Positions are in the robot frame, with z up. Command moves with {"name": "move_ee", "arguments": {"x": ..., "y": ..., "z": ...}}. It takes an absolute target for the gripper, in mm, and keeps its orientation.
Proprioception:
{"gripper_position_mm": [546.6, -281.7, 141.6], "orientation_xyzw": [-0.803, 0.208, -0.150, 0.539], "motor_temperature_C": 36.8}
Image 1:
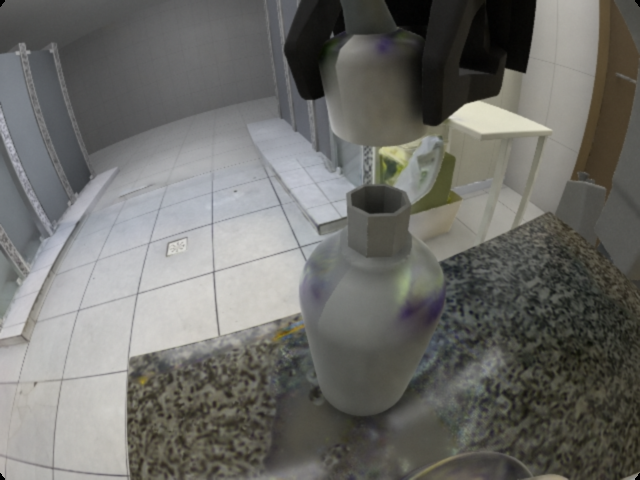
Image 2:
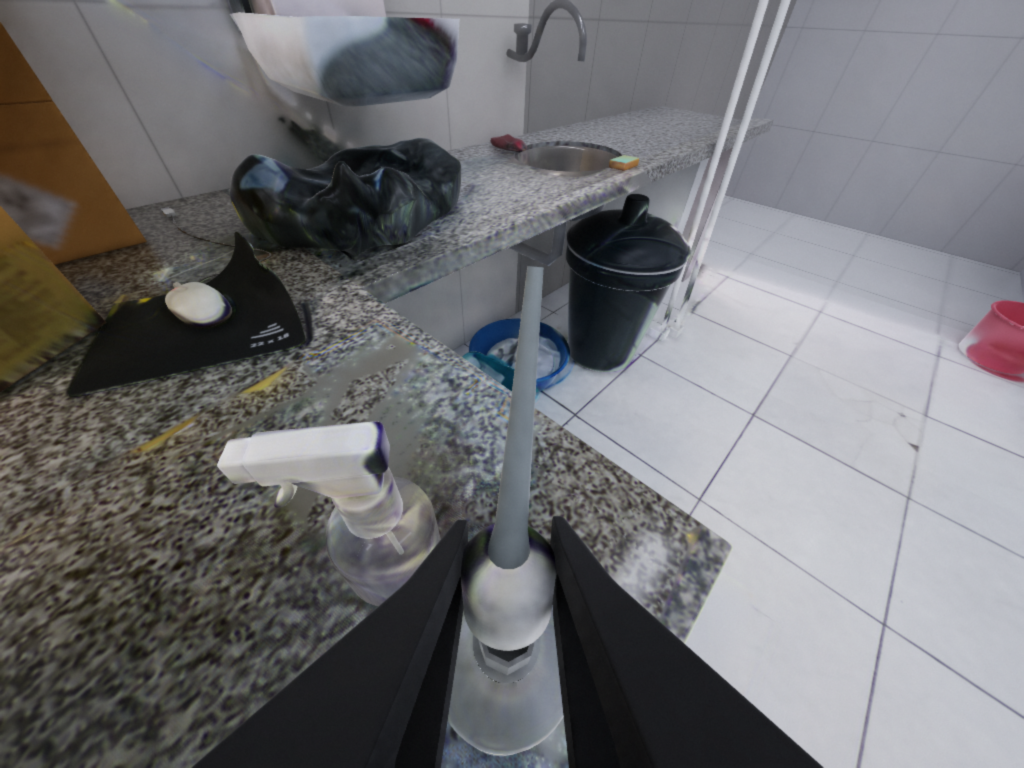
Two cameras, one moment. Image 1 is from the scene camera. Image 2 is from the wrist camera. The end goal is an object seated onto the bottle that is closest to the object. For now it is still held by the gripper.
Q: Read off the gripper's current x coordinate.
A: 546.6 mm

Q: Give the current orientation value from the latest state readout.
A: [-0.803, 0.208, -0.150, 0.539]
